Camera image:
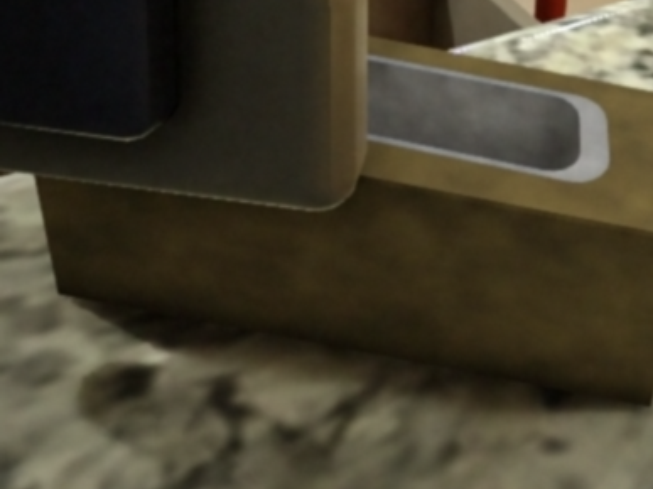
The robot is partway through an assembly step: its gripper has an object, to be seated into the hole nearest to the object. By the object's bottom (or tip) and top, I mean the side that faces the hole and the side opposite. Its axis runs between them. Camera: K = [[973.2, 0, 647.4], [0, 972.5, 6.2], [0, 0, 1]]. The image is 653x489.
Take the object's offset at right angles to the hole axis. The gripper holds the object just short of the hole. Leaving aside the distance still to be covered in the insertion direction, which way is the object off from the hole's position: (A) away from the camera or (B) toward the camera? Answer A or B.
B

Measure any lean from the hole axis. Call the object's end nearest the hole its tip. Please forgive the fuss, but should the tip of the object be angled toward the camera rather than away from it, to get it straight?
No

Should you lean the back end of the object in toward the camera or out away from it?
toward

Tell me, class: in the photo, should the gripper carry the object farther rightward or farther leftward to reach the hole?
It should carry it farther rightward.

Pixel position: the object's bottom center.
(120, 163)

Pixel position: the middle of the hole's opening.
(378, 98)

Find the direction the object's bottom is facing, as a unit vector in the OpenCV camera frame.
[-0.10, 0.95, 0.29]

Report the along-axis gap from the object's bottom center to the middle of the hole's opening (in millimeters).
3.6

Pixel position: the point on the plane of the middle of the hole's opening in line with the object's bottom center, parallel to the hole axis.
(124, 187)
